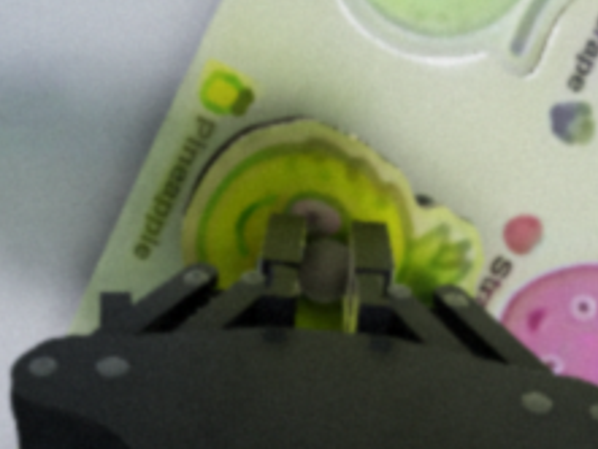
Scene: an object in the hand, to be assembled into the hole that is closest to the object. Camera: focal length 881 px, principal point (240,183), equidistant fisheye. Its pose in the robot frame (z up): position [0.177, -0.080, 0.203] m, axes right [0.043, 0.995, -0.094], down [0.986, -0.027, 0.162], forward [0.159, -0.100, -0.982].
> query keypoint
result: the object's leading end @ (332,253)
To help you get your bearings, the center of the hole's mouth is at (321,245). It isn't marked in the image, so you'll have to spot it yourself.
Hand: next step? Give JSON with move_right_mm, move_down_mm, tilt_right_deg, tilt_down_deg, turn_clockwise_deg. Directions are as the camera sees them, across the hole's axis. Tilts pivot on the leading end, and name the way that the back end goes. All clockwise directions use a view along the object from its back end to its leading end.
{"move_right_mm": -2.4, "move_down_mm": 1.4, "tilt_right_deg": 0, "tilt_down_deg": -4, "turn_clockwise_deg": 0}
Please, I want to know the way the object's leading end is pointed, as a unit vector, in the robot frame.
[-0.07, 0.00, -1.00]
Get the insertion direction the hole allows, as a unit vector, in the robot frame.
[0.00, 0.00, -1.00]
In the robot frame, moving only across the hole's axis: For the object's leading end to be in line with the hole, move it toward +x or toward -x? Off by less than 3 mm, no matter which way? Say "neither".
neither
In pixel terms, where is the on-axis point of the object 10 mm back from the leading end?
(332,269)
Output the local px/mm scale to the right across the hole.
4.4
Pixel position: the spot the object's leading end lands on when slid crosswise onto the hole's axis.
(321,259)
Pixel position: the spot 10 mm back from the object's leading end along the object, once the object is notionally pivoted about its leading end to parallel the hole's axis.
(332,265)
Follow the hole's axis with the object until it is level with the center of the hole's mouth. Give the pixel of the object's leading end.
(331,239)
